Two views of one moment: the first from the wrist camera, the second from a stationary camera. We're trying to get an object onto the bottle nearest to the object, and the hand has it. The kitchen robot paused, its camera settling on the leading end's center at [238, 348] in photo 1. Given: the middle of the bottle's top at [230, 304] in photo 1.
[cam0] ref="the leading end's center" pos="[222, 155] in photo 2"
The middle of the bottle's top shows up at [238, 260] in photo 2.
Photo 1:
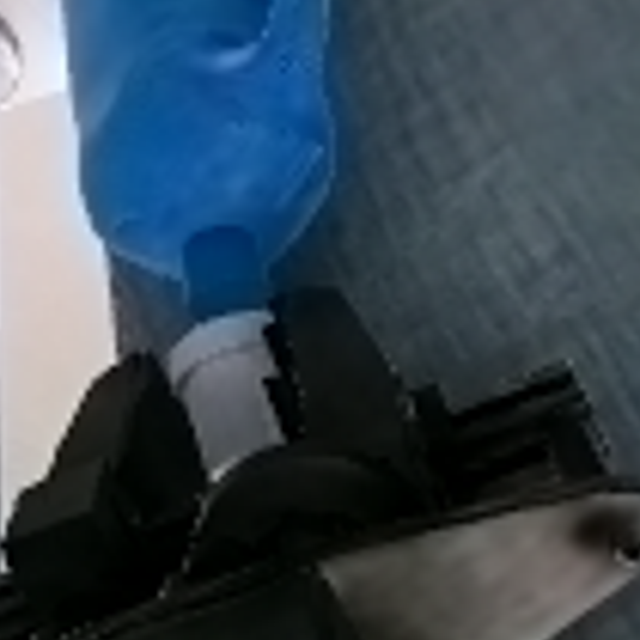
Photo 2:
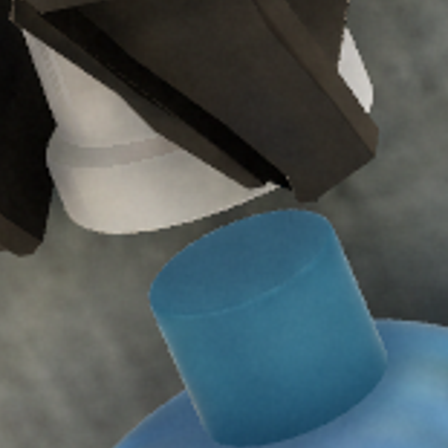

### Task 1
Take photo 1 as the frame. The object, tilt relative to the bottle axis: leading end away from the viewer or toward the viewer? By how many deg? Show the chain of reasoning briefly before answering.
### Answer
Leading end at [238, 348]
10 mm back along its center line: [250, 398]
If it were straight, that would be at [247, 397]
The difference has a component of 1.5 px away from the viewer
At about 2.82 px/mm, that's 1.5 / 2.82 = 0.5 mm
Its tail end leans asin(0.5 / 10) = 3° that way, so its leading end points toward the viewer
So: toward, 3°
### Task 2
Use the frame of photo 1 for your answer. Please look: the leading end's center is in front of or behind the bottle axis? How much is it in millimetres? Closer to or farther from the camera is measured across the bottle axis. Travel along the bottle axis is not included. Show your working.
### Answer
Photo 1: leading end at [238, 348], bottle at [230, 304]
Photo 2: leading end at [222, 155], bottle at [238, 260]
Let g be the gap along the axis, d the offset away from photo 1's camera, and s the offset to the right in photo 1
s ≈ 0.1 mm
In photo 1 it looks 8.1 mm out along the axis: 0.83 g + 0.56 d = 8.1
In photo 2 it looks 2.0 mm across the axis (right is positive): 0.78 d - 0.62 s = 2.0
Solving: g = 8.0 mm, d = 2.6 mm
So: behind, 2.6 mm
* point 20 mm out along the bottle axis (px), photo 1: [248, 400]
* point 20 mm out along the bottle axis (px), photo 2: [143, 40]
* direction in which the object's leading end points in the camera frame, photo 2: [0.35, 0.88, 0.33]
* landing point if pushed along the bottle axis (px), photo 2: [259, 242]
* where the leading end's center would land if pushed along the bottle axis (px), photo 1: [231, 312]
